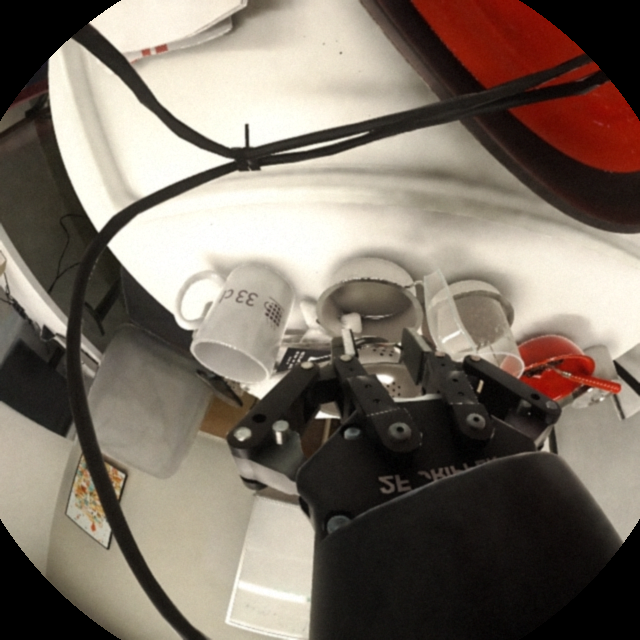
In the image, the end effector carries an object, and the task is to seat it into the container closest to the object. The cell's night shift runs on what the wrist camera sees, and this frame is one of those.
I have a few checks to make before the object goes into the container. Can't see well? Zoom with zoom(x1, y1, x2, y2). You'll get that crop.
zoom(250, 220, 440, 410)
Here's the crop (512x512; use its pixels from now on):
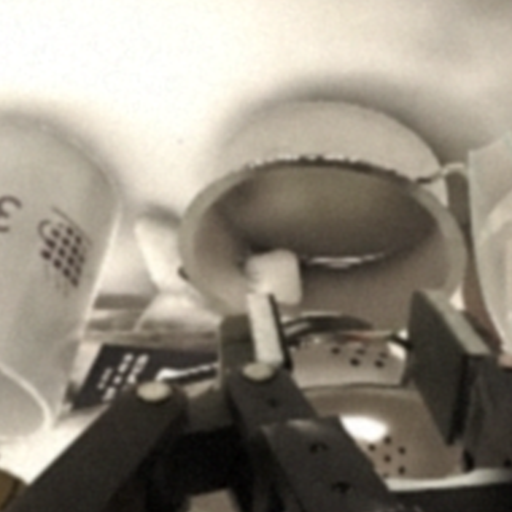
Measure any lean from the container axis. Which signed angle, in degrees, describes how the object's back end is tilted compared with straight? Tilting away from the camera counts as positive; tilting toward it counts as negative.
-3.4°
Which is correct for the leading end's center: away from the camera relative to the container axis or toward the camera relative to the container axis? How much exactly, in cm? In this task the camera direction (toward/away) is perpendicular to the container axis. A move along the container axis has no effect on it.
Away, 1.29 cm
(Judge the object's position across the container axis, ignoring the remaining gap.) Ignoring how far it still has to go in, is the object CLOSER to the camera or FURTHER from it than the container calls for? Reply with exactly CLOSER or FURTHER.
FURTHER
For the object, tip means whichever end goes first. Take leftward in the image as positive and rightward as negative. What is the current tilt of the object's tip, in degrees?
10.8°
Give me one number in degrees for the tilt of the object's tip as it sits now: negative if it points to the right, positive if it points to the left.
+10.8°
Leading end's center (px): (307, 365)
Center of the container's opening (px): (320, 264)
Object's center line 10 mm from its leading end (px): (310, 390)
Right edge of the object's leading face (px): (390, 360)
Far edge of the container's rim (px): (313, 336)
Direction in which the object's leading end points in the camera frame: [0.00, -0.74, 0.67]
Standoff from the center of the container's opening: 3.28 cm
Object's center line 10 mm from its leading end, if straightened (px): (304, 391)
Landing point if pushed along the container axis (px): (315, 286)
